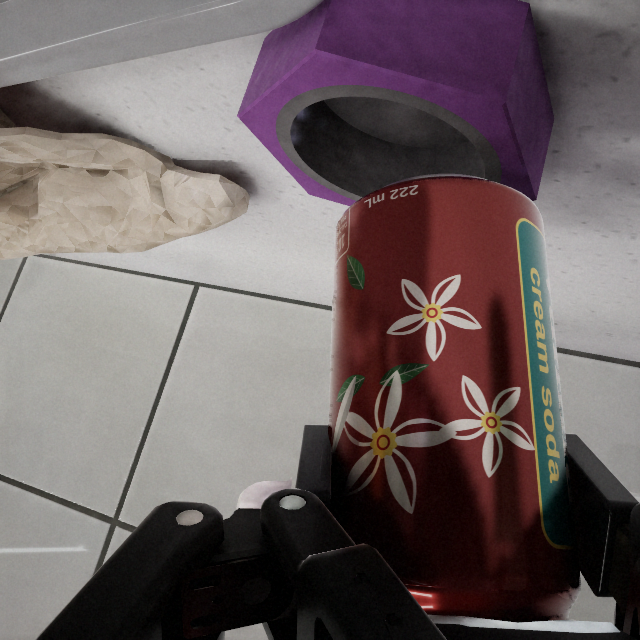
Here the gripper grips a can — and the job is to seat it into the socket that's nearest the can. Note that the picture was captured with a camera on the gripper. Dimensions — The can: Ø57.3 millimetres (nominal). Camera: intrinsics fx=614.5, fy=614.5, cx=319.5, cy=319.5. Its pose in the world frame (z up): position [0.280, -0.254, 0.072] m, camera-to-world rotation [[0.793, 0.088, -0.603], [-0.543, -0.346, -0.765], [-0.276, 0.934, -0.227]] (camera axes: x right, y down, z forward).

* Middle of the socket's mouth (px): (385, 159)
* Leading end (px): (435, 219)
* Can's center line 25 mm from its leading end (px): (437, 299)
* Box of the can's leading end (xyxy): [351, 169, 523, 257]
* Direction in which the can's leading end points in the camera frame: [0.04, -0.93, 0.36]
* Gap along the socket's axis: 16 mm
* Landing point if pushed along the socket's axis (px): (448, 170)
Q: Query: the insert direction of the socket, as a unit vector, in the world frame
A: [0.00, 0.00, -1.00]
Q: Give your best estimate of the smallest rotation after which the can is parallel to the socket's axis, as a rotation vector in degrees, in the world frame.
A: [-2, -15, 0]
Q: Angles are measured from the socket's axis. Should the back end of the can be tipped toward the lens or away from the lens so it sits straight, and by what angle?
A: Away from the lens, 7°
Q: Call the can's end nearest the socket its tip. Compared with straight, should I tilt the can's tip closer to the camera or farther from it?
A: Closer to the camera.
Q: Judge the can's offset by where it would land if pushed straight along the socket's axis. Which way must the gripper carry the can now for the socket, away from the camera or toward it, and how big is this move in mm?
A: Away from the camera, 3 mm.
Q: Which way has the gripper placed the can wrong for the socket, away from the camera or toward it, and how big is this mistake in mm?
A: Toward the camera, 3 mm.
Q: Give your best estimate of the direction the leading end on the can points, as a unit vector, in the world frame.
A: [-0.27, 0.03, -0.96]
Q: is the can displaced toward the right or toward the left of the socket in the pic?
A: toward the right
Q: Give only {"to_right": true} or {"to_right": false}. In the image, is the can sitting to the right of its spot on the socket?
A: {"to_right": true}
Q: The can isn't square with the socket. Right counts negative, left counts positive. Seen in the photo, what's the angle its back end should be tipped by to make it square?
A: 14°
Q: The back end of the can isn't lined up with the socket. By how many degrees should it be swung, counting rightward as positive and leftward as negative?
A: -14°
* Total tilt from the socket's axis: 16°
